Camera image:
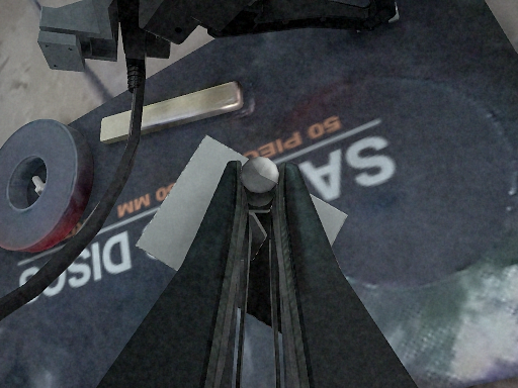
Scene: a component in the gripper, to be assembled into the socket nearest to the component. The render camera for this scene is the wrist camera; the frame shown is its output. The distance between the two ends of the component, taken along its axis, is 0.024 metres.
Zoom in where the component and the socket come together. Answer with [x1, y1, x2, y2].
[140, 100, 360, 320]
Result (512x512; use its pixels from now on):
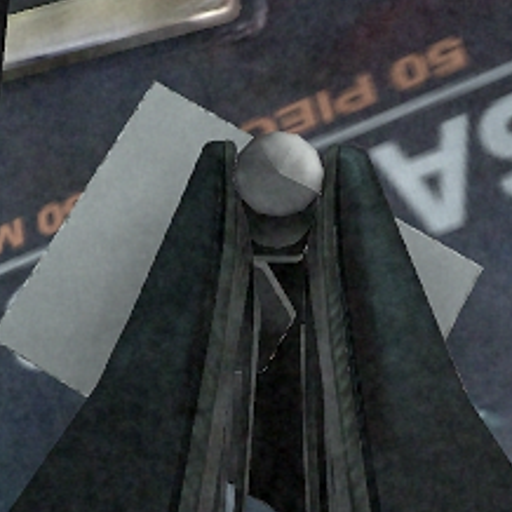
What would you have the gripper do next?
Move the component 6 mm to the left and 11 mm toward the bottom of the picture. Then push it straight in.
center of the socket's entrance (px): (226, 312)
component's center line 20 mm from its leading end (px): (279, 183)
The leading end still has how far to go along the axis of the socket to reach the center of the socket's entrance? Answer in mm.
Can't tell exactly from nearly end-on: about 0 to 10 mm. A look from the side would help.
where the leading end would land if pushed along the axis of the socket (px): (275, 225)
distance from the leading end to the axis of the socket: 13 mm
